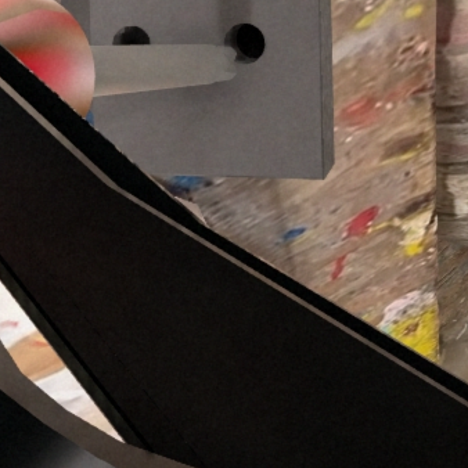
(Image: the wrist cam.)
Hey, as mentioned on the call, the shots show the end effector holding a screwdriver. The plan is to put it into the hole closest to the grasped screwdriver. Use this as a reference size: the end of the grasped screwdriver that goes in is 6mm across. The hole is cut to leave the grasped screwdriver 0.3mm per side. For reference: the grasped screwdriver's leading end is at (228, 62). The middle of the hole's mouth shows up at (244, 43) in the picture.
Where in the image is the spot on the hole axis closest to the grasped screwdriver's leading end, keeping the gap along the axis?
(241, 44)

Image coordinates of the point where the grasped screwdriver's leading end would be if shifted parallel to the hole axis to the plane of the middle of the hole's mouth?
(231, 61)

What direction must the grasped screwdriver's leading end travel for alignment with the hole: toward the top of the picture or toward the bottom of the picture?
Up

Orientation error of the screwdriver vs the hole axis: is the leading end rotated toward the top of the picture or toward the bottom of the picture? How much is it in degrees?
Down, 3.8 deg

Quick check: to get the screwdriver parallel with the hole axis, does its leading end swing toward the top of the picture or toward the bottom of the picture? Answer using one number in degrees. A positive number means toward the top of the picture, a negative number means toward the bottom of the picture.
+3.8

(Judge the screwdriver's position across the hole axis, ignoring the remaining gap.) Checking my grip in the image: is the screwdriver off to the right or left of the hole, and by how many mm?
Left, 2 mm

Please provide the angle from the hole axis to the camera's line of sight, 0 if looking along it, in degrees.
11.0 deg

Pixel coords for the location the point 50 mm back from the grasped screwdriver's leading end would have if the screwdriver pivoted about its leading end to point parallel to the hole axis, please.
(147, 99)

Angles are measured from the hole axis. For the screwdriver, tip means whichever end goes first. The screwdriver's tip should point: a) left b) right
a

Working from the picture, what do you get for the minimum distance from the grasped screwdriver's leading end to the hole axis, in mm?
4 mm
